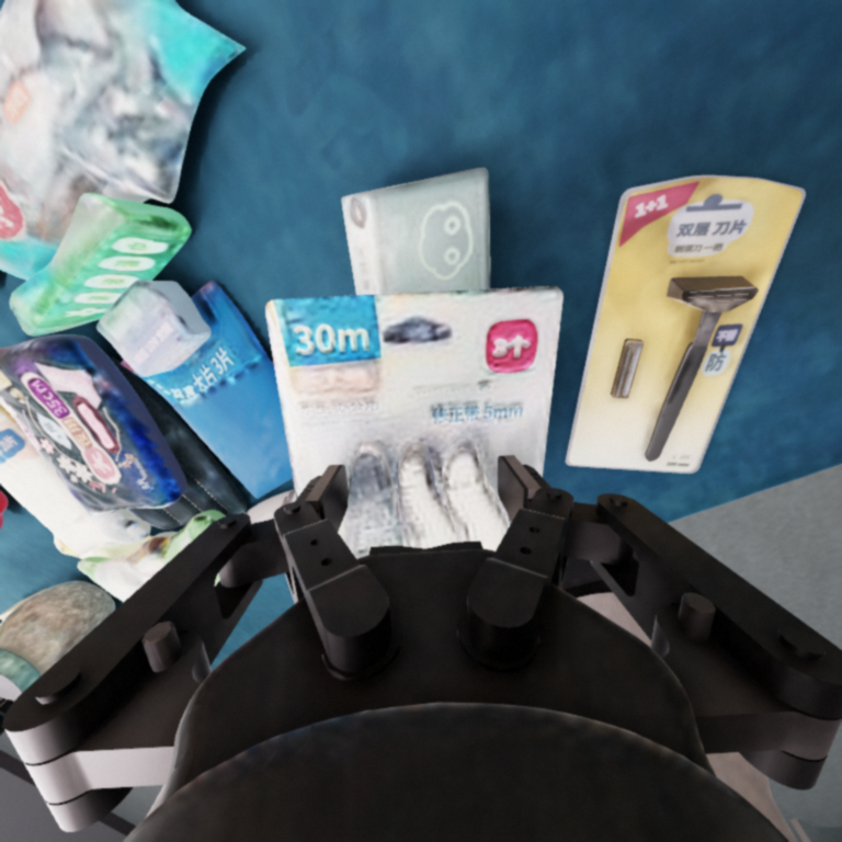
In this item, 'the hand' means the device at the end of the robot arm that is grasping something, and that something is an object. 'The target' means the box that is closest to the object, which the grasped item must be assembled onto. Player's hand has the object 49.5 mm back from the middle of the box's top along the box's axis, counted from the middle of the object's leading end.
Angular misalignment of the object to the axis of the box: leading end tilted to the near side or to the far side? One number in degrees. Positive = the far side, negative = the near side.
10
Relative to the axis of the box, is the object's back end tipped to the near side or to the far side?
Near side
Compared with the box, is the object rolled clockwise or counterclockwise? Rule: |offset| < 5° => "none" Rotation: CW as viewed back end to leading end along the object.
none
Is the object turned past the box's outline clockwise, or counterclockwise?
clockwise
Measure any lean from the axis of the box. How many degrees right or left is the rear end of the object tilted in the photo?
7° right.
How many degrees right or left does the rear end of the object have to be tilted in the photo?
7° left.
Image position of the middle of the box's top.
(432, 435)
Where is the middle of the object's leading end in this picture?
(423, 477)
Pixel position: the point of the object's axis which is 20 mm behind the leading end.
(424, 496)
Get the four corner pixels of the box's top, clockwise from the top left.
(334, 191), (490, 166), (493, 587), (400, 583)
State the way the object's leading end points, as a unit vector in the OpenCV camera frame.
[-0.03, -0.25, 0.97]
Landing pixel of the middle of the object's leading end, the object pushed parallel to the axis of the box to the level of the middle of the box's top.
(432, 435)
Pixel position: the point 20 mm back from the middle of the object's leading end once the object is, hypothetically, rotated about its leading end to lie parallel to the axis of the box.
(418, 502)
